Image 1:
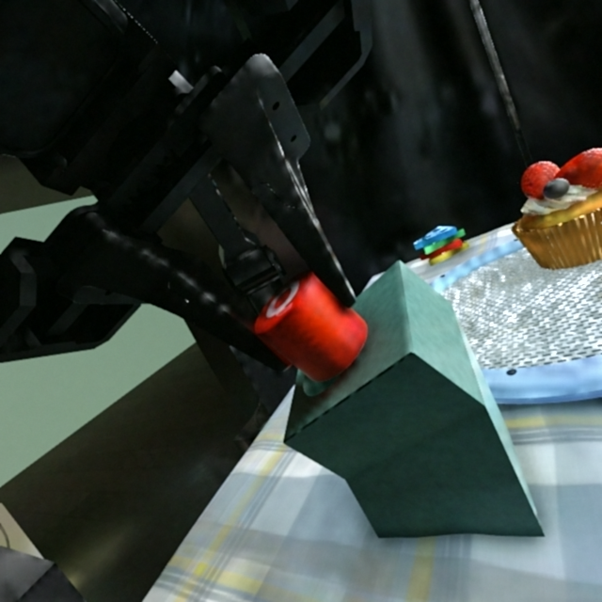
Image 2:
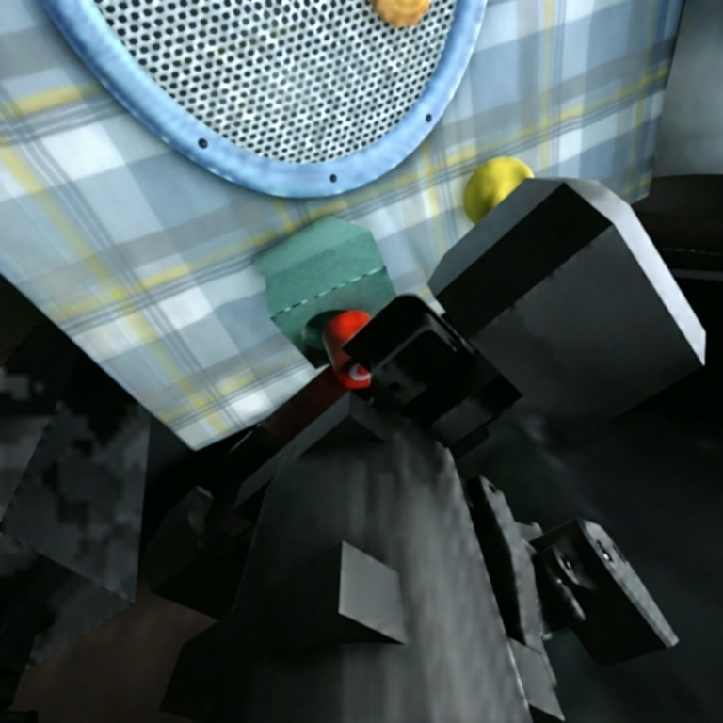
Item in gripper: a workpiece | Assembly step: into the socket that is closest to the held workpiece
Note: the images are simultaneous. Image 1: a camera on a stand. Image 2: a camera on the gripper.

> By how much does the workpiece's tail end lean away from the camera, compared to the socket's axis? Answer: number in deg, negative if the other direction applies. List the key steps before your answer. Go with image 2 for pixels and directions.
If it were straight, the workpiece would be seen about 49° from end-on
It's seen about 47° from end-on
Its tail end leans 49 - 47 = 2° closer to the camera, so its leading end points farther from the camera
=> -2
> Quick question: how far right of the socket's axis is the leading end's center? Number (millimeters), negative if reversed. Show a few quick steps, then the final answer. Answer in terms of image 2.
Leading end at (348, 331), socket at (332, 331)
Gap along the axis ≈ 2.2 mm
Pushed straight in, it lands at (347, 328)
Its miss has a component of 15.1 px right
Scale that way ≈ 1.81 px/mm
Offset = 15.1 / 1.81 = 8.3 mm
=> 8.3
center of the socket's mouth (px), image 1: (328, 358)
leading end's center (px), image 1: (337, 349)
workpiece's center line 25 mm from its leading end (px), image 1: (290, 307)
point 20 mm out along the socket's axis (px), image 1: (288, 331)
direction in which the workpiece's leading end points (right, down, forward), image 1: [0.70, 0.65, 0.31]
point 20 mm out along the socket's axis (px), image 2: (338, 359)
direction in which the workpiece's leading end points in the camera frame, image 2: [-0.34, -0.72, 0.60]
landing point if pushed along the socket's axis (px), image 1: (341, 352)
